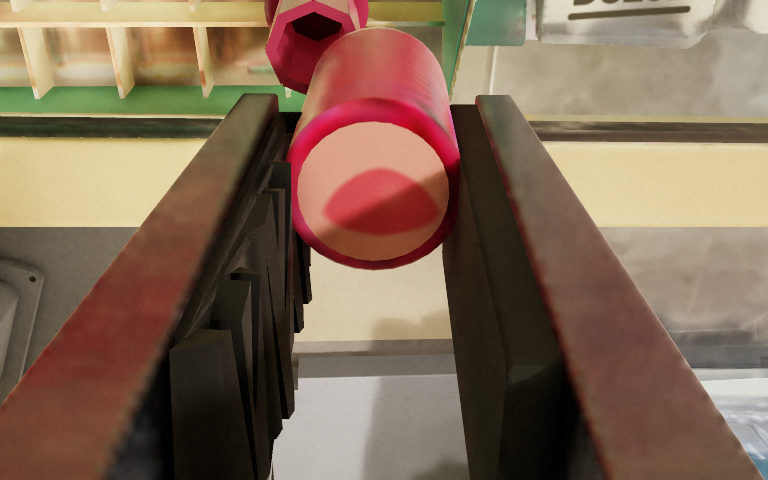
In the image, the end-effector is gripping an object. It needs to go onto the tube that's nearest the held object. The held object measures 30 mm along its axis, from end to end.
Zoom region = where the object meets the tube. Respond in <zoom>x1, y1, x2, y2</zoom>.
<zoom>190, 0, 570, 380</zoom>
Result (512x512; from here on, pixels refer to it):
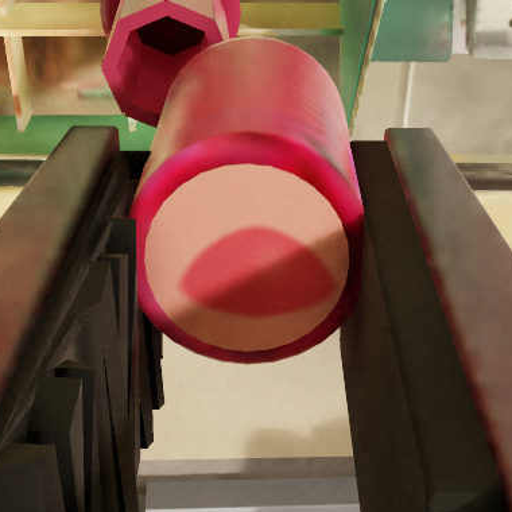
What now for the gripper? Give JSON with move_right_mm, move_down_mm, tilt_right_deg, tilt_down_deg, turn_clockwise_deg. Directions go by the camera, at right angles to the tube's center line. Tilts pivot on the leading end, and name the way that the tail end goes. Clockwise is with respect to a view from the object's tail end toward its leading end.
{"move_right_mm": -7.8, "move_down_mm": -3.7, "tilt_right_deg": 4, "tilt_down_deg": 0, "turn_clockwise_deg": 0}
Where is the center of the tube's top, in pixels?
(168, 68)
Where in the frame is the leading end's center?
(253, 127)
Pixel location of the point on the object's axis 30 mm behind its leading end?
(246, 260)
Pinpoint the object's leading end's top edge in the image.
(253, 34)
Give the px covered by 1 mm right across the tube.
10.3
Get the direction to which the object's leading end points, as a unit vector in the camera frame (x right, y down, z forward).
[0.01, -0.47, 0.88]
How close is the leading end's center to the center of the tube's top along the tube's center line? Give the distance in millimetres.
Unclear when looking along the axis: about 1 to 12 mm. A side view would settle it.
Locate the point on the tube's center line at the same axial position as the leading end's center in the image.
(167, 89)
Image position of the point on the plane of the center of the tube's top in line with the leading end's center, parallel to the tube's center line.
(248, 104)
